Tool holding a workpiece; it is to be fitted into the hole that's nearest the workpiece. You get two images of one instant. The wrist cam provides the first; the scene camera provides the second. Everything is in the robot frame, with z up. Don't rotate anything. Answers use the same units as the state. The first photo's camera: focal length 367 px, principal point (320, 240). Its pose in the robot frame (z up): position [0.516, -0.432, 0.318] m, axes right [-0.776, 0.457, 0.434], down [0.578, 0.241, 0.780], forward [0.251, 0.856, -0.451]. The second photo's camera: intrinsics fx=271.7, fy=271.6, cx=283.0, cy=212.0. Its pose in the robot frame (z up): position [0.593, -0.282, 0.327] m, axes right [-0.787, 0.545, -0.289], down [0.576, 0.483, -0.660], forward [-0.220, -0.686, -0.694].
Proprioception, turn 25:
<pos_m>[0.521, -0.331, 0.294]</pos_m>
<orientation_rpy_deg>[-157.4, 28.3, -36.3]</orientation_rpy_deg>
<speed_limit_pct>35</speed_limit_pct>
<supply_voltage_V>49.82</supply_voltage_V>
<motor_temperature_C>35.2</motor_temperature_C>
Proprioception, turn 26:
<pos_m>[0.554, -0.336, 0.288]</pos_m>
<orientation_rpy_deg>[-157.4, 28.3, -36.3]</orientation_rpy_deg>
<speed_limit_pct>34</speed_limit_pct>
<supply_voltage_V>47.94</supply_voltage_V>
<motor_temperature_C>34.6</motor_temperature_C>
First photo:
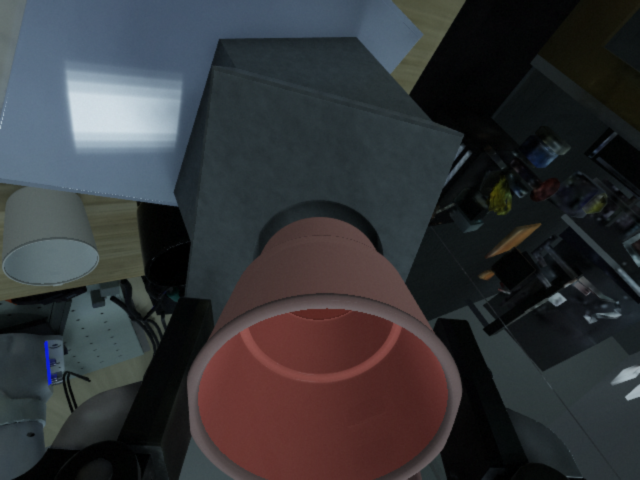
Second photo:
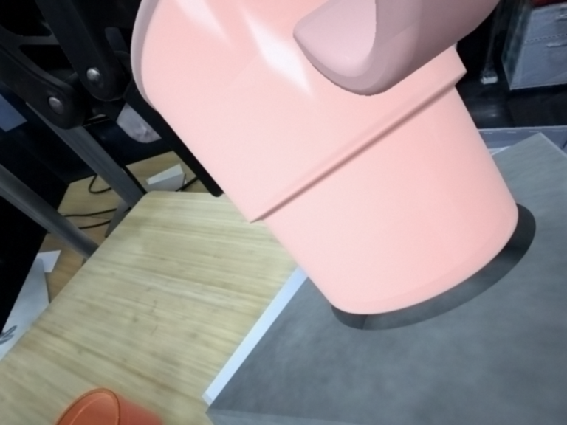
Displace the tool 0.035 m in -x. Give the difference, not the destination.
[-0.035, 0.000, 0.000]
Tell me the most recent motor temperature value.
34.6 C
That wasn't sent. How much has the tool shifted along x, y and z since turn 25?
[0.033, -0.005, -0.006]
